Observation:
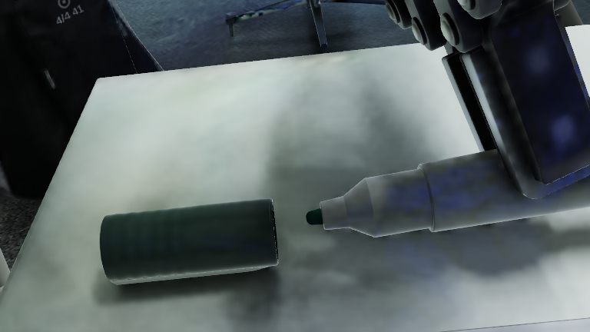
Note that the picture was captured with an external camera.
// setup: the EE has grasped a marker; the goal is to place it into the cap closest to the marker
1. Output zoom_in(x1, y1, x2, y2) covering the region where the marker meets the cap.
zoom_in(240, 130, 410, 300)
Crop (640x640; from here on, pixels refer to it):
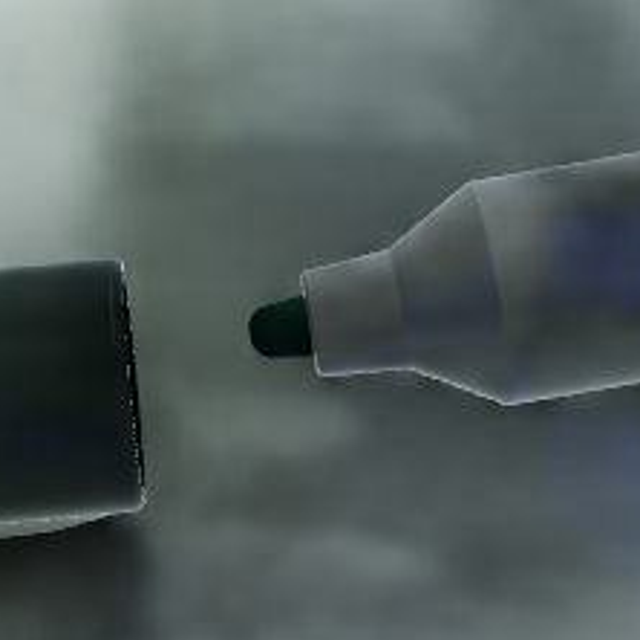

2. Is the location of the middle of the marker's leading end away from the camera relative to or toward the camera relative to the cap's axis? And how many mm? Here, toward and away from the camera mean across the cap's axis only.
Can't tell exactly from this view: somewhere between 16 mm toward and 8 mm away. A closer look or another angle would help.
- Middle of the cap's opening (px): [133, 382]
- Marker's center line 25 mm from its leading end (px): [620, 270]
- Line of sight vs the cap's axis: 88°
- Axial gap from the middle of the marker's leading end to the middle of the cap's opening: 8 mm
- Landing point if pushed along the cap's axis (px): [128, 347]
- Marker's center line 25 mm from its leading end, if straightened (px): [623, 297]
